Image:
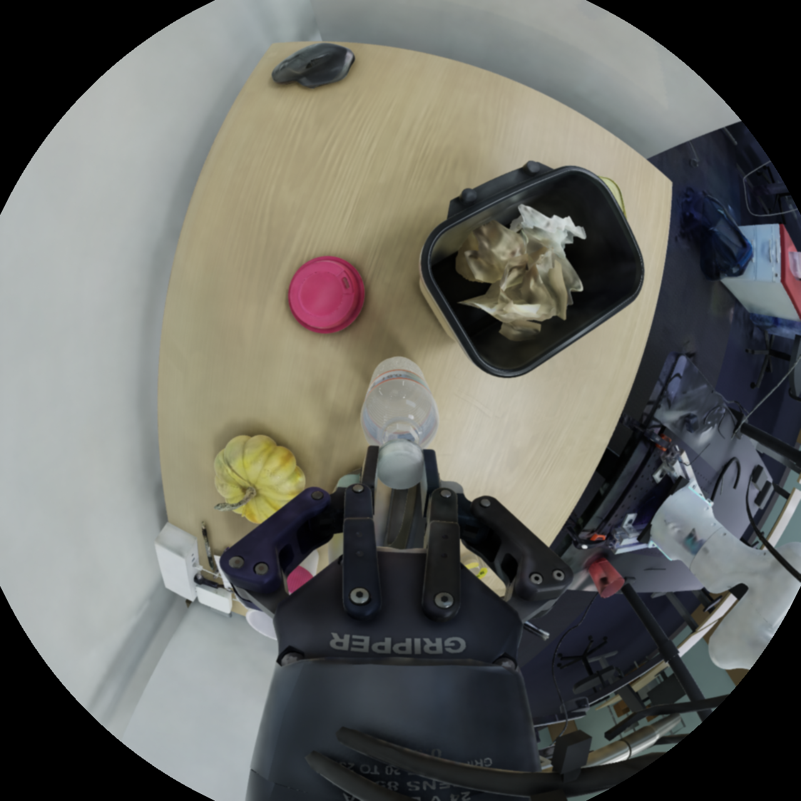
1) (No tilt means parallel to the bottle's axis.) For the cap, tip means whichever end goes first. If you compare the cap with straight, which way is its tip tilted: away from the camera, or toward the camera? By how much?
Toward the camera, 7 degrees
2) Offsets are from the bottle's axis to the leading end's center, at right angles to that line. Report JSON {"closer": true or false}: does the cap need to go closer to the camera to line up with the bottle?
{"closer": false}
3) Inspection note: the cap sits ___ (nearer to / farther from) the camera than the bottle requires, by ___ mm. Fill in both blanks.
Nearer to, 1.4 mm
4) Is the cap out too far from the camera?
No
